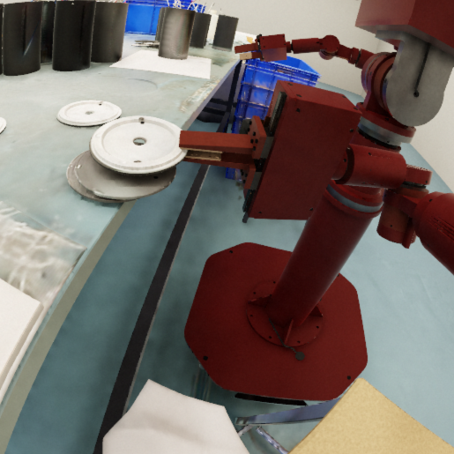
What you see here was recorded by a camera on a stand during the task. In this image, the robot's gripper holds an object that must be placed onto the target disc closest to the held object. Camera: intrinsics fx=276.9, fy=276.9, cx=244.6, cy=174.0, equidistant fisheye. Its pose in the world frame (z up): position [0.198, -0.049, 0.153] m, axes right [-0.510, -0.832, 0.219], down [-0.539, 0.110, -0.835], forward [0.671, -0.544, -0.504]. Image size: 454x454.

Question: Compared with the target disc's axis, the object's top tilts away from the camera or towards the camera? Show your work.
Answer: If it were straight, the object would be seen about 63° from end-on
It's seen about 56° from end-on
Its top leans 63 - 56 = 7° towards the camera, so its bottom points away from the camera
Final answer: towards
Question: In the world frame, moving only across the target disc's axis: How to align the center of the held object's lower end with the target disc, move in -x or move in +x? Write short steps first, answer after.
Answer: Move right ≈ -12.2 mm, along [-0.20, -0.98, 0.00]
Move away from the camera ≈ -14.4 mm, along [0.98, -0.20, 0.00]
x: -12.2 × -0.2 + -14.4 × 0.98 = -11.7 mm
Final answer: -x
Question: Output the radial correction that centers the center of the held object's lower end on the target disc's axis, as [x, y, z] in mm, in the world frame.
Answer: [-11.6, 14.9, 0.0]
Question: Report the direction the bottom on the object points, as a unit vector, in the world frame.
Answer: [0.11, -0.06, -0.99]
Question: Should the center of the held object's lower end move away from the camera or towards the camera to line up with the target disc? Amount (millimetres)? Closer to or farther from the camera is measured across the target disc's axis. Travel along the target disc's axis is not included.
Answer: towards, 14.4 mm
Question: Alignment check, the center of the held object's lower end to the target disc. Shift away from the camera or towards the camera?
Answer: towards
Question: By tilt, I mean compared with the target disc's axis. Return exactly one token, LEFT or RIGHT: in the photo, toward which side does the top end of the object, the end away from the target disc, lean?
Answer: LEFT
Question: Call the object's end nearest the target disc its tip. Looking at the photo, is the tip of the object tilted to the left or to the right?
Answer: To the right.
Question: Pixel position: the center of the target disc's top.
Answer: (125, 164)
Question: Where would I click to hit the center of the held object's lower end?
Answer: (139, 142)
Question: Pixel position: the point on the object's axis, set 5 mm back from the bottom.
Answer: (139, 138)
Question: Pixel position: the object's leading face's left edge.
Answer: (89, 143)
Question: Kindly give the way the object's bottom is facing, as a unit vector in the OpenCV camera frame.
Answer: [-0.23, 0.76, 0.60]
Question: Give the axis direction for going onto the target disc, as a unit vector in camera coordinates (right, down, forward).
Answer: [-0.22, 0.84, 0.50]
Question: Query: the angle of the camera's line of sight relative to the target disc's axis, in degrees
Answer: 59 deg
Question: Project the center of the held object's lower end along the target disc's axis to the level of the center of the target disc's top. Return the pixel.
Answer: (138, 156)
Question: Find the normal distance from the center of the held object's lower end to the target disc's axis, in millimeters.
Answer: 18.9 mm
